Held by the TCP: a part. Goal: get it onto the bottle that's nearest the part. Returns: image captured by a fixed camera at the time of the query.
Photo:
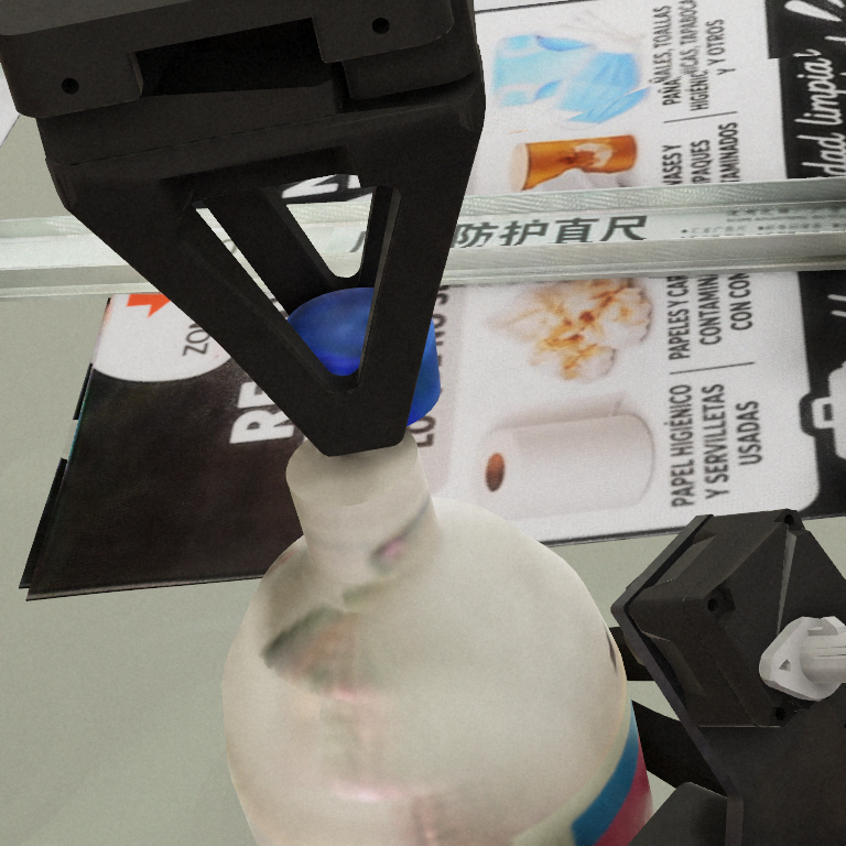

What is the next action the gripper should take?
Tilt the part's rear end 7.1° to the left and 4.1° toward the viewer, pivoting on its leading end. Shift the part 5.4 mm to the left and 11.8 mm toward the viewer. Then guide it straight on.
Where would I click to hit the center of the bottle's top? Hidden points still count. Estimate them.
[351, 461]
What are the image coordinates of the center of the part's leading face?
[363, 394]
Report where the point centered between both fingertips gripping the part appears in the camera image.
[363, 400]
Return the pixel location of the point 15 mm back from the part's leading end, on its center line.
[353, 324]
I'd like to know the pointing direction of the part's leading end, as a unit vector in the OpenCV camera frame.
[0.10, 0.83, 0.55]
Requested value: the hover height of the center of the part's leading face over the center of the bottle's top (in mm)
4.8 mm
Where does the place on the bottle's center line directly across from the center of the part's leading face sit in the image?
[345, 441]
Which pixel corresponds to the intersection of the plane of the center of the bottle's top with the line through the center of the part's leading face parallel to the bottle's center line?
[369, 415]
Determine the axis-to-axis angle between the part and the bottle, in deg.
8.2°
